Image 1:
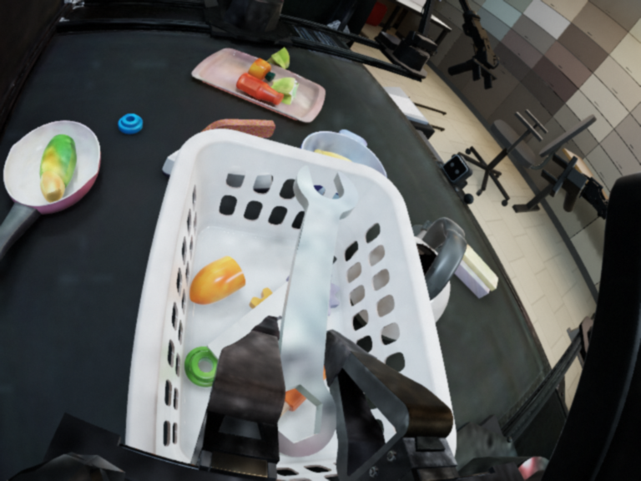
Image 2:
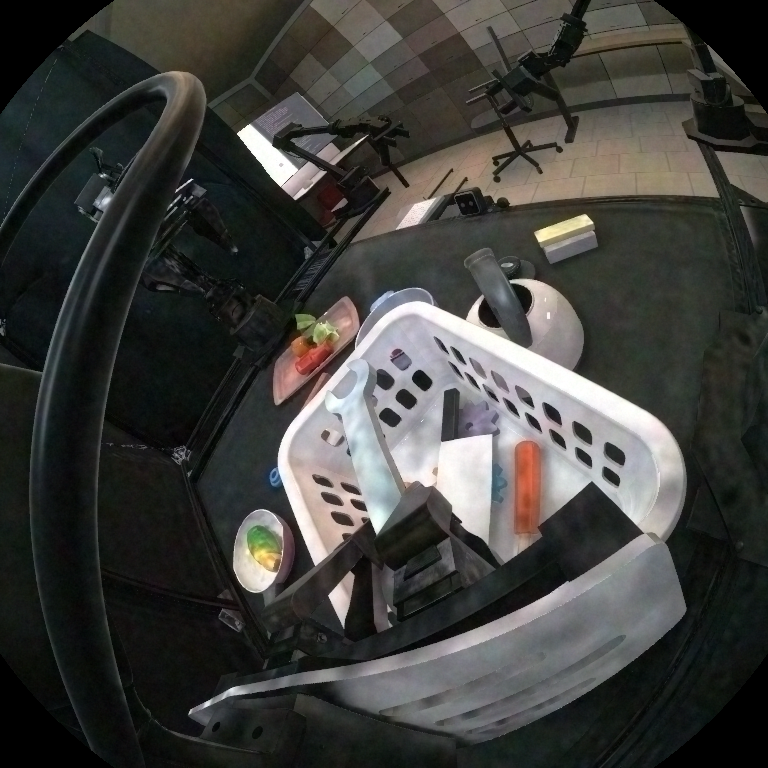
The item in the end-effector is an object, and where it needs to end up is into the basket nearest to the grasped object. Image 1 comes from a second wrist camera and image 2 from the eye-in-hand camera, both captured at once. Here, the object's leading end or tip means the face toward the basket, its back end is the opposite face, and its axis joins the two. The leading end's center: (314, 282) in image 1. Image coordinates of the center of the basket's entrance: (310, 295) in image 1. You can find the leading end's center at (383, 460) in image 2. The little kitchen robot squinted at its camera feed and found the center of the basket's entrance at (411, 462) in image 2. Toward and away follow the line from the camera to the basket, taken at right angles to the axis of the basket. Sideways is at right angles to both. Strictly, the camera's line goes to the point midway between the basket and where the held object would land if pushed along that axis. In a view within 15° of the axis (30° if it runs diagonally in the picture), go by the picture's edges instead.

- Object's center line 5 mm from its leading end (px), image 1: (317, 277)
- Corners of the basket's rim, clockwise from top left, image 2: (403, 308), (677, 465), (416, 711), (283, 447)
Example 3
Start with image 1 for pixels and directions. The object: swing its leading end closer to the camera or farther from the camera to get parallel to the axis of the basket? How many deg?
Farther, 1°
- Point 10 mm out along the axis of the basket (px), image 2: (402, 456)
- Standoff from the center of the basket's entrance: 24.0 mm
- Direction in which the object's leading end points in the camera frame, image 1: [-0.35, 0.58, 0.73]
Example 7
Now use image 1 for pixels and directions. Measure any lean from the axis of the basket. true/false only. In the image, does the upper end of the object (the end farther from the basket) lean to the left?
true
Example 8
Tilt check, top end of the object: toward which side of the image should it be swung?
Right
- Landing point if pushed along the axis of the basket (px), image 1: (299, 298)
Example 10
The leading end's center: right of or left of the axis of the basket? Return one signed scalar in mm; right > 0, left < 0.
-3.5
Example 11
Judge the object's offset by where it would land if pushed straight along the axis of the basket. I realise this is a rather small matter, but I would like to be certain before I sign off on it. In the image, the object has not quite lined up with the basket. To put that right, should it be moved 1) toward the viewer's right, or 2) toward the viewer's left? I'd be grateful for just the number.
1
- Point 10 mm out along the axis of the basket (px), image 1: (316, 288)
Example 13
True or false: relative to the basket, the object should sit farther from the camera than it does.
True
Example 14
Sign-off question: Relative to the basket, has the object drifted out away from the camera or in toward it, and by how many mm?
In toward the camera, 7.3 mm
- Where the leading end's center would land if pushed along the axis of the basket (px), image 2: (406, 473)
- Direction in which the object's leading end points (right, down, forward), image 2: [0.65, 0.49, 0.58]
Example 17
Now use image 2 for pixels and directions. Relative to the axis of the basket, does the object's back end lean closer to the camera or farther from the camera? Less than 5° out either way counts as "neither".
neither
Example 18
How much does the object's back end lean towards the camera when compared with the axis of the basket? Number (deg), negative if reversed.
-4
